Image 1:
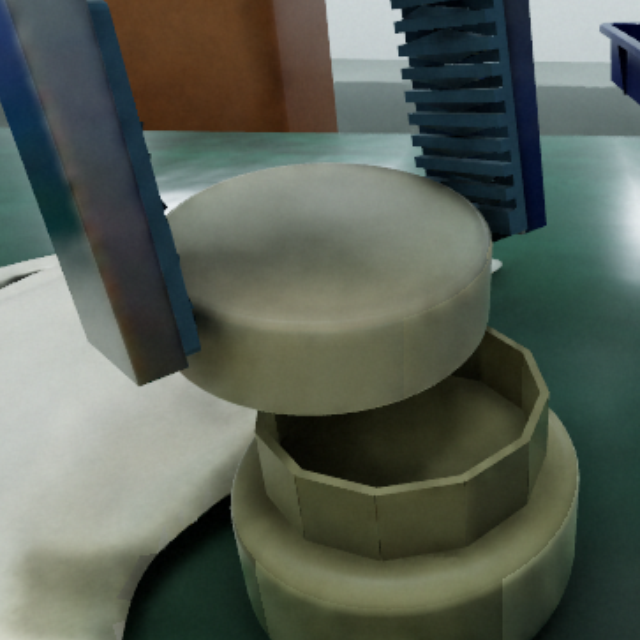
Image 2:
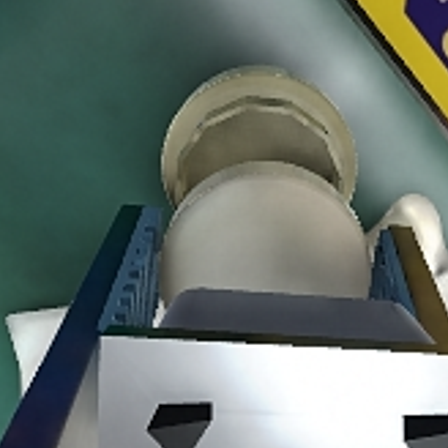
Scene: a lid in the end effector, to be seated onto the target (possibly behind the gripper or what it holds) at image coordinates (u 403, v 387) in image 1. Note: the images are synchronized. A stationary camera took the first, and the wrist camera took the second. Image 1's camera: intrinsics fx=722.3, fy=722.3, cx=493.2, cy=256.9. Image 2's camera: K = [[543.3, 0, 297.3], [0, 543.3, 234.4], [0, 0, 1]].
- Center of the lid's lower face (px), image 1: (331, 308)
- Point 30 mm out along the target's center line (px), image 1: (393, 214)
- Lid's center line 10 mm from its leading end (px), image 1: (329, 257)
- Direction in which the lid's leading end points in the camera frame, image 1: [-0.07, 0.86, 0.51]
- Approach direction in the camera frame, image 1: [-0.01, 0.89, 0.45]
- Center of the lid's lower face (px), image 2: (265, 257)
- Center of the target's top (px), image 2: (260, 189)
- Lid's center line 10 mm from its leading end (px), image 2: (265, 271)
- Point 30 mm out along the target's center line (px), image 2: (259, 234)
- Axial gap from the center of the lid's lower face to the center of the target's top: 8.7 mm
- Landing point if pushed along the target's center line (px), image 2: (265, 243)
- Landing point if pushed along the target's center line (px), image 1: (336, 352)
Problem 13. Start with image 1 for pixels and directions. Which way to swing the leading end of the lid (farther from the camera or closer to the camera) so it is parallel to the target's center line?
Closer
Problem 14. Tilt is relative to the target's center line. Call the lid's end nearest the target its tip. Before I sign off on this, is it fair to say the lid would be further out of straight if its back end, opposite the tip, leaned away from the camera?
No
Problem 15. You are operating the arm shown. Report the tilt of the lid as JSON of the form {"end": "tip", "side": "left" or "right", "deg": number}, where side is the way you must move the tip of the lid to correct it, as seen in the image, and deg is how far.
{"end": "tip", "side": "right", "deg": 3}
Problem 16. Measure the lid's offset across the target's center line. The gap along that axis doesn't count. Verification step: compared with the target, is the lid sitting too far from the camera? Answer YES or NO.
YES
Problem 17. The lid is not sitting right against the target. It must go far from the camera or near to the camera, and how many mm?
Near to the camera, by 12.2 mm.
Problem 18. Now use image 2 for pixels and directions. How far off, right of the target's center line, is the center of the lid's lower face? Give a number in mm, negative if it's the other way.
1.3
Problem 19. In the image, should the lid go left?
Yes
